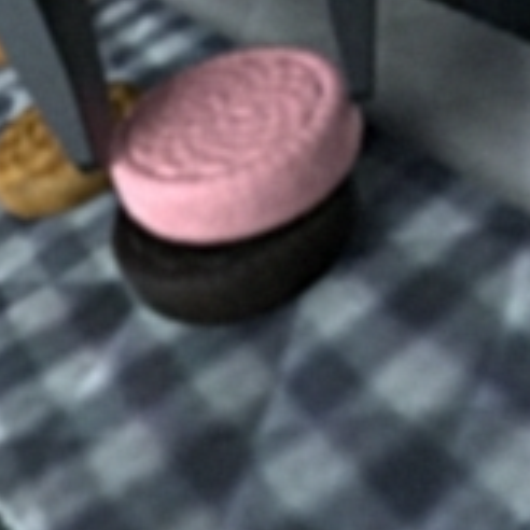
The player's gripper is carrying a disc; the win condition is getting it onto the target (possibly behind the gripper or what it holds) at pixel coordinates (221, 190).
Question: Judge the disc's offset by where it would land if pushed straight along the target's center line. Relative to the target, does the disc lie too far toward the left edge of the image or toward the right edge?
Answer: It lies too far toward the right edge.
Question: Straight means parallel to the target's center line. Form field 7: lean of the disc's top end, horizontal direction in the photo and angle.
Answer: Right, 4.1°
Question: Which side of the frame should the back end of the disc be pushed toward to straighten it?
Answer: Left
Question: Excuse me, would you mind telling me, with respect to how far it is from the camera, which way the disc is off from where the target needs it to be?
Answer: Too far from the camera
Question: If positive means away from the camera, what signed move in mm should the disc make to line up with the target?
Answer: -2 mm
